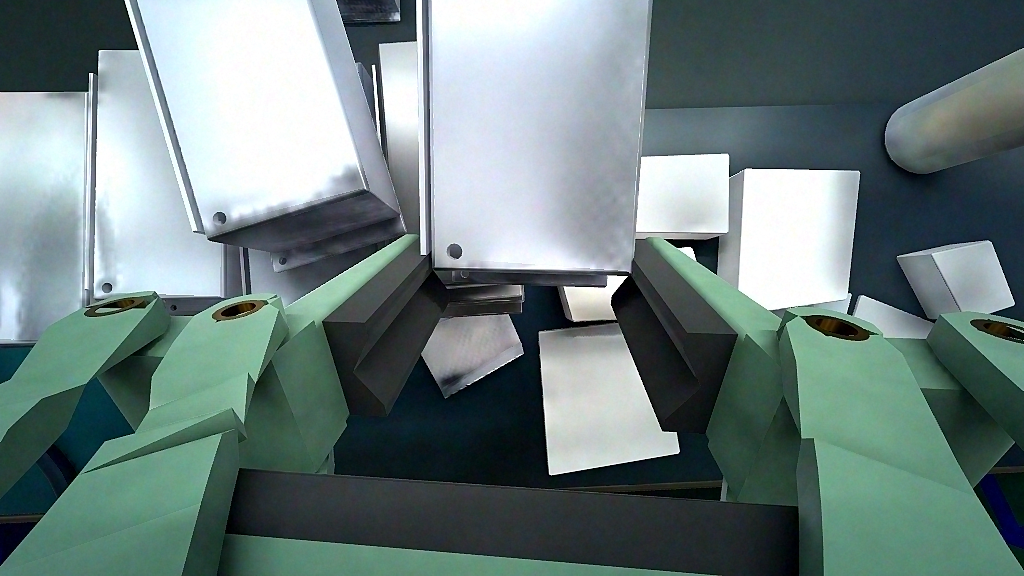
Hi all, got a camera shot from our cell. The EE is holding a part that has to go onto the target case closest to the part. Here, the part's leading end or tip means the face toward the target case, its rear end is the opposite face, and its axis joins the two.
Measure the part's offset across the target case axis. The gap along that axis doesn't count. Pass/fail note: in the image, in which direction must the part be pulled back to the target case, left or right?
Left

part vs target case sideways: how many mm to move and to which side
31 mm, left

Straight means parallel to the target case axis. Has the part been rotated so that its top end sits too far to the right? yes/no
no

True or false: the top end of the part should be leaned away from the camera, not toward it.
True

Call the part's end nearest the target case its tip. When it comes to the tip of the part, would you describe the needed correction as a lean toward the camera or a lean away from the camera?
Toward

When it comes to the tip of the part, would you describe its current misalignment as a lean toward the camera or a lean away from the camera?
Away

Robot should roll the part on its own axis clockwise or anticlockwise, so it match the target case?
anticlockwise

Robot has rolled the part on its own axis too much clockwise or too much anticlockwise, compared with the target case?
clockwise
